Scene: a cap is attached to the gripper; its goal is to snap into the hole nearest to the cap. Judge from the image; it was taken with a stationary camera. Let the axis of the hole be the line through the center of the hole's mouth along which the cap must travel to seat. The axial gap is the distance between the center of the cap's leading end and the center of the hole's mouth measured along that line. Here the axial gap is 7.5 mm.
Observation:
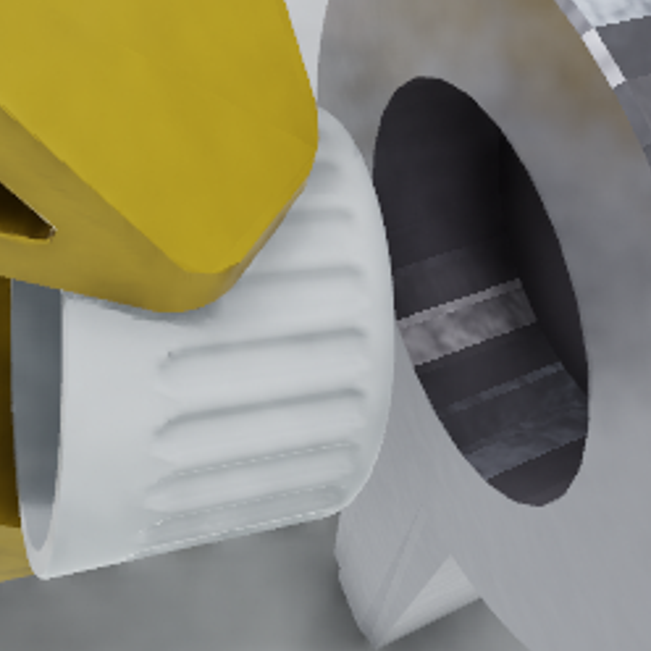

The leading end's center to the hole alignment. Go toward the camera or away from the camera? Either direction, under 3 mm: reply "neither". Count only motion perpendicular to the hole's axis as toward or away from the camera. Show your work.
Leading end at [324, 300], hole at [464, 287]
Gap along the axis ≈ 7.5 mm
Pushed straight in, it lands at [415, 270]
Its miss has a component of 42.0 px away from the camera
Scale that way ≈ 5.25 px/mm
Offset = 42.0 / 5.25 = 8.0 mm
Final answer: toward

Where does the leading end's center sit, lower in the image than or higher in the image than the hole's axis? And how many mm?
higher, 2.3 mm

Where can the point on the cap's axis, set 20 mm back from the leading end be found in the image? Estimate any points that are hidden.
[33, 330]

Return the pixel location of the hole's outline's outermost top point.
[402, 84]

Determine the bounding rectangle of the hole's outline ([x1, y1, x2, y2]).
[372, 77, 589, 506]

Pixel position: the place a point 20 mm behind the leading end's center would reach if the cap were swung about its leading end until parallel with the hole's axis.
[39, 392]
